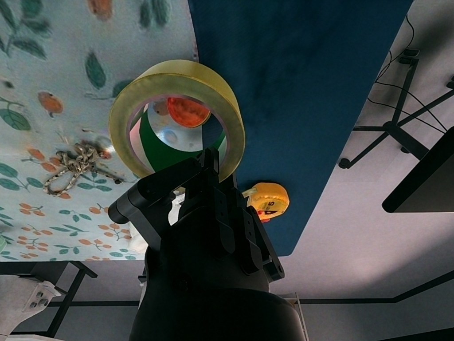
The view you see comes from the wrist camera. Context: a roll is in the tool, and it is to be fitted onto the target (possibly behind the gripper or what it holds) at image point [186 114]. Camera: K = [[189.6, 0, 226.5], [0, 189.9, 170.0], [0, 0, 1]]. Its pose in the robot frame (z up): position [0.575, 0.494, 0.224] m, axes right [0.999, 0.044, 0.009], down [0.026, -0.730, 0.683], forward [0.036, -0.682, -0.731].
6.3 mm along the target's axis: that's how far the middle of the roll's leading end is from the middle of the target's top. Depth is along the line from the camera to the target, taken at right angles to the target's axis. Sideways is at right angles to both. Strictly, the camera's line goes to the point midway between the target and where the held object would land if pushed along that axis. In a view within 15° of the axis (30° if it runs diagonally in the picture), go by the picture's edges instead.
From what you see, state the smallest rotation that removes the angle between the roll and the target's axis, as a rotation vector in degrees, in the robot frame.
[4, -2, 0]

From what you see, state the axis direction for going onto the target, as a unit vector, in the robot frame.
[0.00, 0.00, -1.00]

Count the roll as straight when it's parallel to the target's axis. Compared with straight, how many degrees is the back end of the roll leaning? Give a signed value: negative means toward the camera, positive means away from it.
-4°

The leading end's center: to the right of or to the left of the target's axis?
Right

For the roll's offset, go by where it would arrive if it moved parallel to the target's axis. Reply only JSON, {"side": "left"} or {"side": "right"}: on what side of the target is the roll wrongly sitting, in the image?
{"side": "right"}
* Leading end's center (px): (186, 119)
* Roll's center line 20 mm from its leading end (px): (184, 129)
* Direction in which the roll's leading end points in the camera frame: [-0.04, -0.63, 0.78]
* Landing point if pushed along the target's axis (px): (187, 116)
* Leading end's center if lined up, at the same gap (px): (185, 117)
